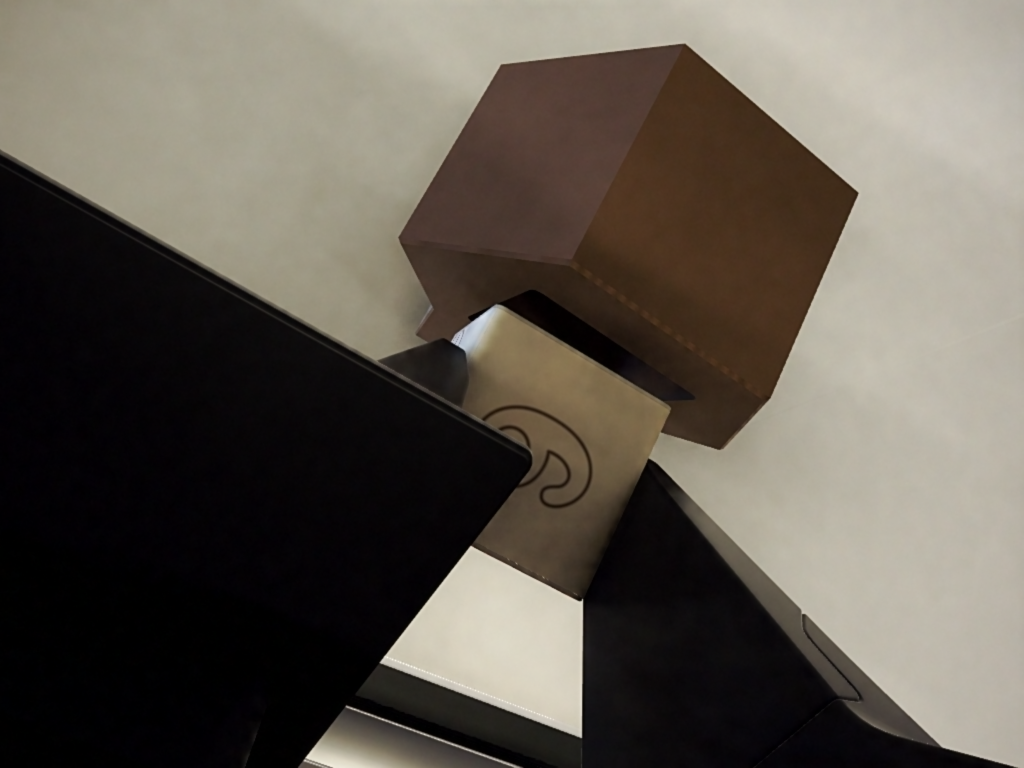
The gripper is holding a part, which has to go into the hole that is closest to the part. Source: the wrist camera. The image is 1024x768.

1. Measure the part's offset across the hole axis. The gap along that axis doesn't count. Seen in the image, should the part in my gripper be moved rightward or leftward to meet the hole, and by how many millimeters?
Rightward, 2 mm

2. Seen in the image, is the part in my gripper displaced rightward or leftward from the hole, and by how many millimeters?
Leftward, 2 mm

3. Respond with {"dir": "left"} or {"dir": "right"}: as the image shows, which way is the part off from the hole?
{"dir": "left"}

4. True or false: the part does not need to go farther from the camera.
False
